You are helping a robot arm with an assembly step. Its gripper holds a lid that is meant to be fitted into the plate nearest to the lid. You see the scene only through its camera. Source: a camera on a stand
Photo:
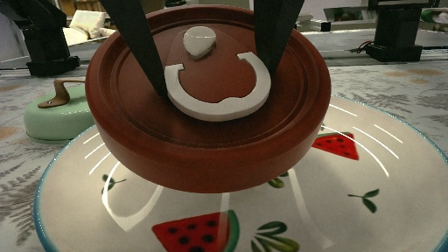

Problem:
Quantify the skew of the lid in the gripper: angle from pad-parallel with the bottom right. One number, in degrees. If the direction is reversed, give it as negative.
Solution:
0
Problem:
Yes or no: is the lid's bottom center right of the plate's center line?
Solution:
No
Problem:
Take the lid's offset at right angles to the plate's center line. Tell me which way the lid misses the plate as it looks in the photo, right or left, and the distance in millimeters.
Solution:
Left, 13.2 millimeters
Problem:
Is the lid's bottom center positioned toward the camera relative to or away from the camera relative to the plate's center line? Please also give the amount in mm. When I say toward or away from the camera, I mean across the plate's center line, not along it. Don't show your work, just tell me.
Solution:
Toward, 3.6 mm
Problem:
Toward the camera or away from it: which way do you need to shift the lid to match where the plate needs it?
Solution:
Away
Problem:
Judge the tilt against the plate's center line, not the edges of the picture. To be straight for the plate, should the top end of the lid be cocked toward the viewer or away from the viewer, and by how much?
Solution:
Away from the viewer, 27°
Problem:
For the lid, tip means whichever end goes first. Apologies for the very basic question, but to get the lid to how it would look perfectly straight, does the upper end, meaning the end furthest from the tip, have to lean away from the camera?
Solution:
Yes
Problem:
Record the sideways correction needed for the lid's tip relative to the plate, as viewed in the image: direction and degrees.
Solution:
Right, 5°
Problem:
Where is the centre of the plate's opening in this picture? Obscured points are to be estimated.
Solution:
(236, 133)
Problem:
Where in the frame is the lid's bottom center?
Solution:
(211, 91)
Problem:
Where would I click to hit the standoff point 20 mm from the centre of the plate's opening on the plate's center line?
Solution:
(235, 101)
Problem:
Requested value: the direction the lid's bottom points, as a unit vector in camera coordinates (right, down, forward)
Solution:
[-0.04, 0.62, 0.78]
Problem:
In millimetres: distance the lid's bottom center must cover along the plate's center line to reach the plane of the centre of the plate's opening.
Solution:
28.1 mm
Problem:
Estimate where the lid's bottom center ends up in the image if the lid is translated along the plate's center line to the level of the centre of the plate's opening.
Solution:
(214, 137)
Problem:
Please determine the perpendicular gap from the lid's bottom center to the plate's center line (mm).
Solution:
13.7 mm
